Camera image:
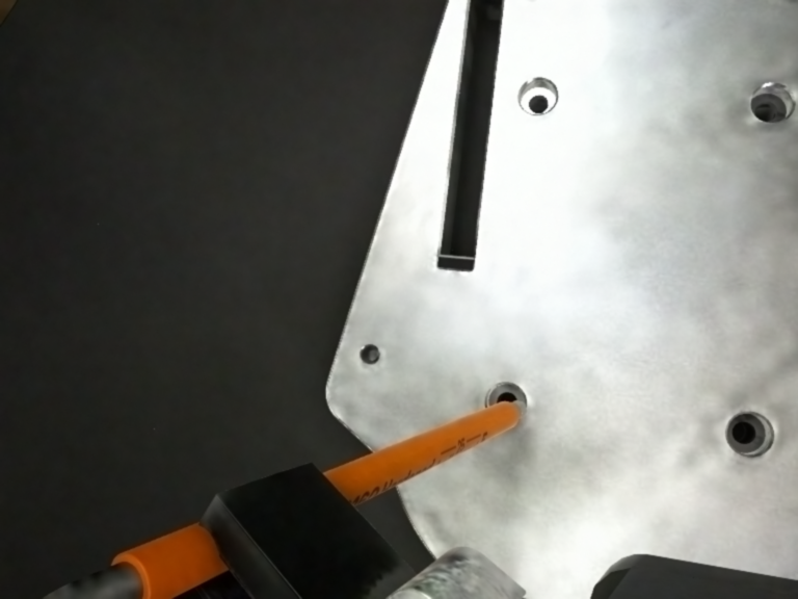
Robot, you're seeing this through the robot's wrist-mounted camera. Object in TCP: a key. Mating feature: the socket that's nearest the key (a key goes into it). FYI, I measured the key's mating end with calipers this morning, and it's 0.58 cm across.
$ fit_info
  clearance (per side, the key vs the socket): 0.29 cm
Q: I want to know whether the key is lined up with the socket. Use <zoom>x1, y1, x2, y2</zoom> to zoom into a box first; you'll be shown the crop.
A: <zoom>460, 340, 570, 450</zoom>
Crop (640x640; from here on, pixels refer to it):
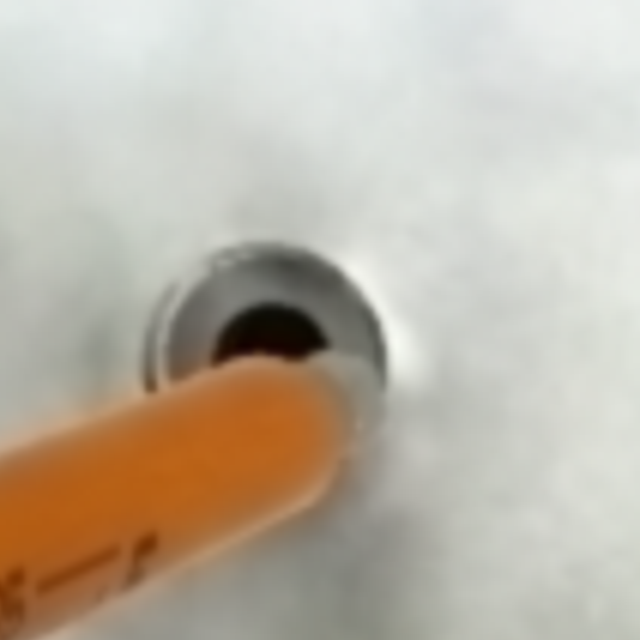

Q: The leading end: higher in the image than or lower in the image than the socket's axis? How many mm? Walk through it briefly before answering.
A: Leading end at (348, 397), socket at (264, 364)
Gap along the axis ≈ 11.7 mm
Pushed straight in, it lands at (359, 392)
Its miss has a component of 27.4 px down in the image
Scale that way ≈ 18.85 px/mm
Offset = 27.4 / 18.85 = 1.5 mm
Answer: Lower, 1.5 mm

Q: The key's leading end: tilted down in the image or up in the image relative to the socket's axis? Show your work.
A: Leading end at (348, 397)
30 mm back along its center line: (115, 502)
If it were straight, that would be at (315, 413)
The difference has a component of 92.5 px down in the image
At about 22.97 px/mm, that's 92.5 / 22.97 = 4.0 mm
Its back end leans asin(4.0 / 30) = 8° that way, so its leading end points up in the image
Answer: Up

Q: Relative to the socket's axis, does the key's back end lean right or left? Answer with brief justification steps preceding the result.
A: Leading end at (348, 397)
30 mm back along its center line: (115, 502)
If it were straight, that would be at (315, 413)
The difference has a component of 204.4 px left
At about 22.81 px/mm, that's 204.4 / 22.81 = 9.0 mm
Its back end leans asin(9.0 / 30) = 17° that way, so its leading end points right
Answer: Left
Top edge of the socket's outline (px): (262, 252)
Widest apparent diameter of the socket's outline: 227 px
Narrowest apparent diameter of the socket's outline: 218 px
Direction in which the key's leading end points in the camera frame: [0.49, -0.02, 0.87]
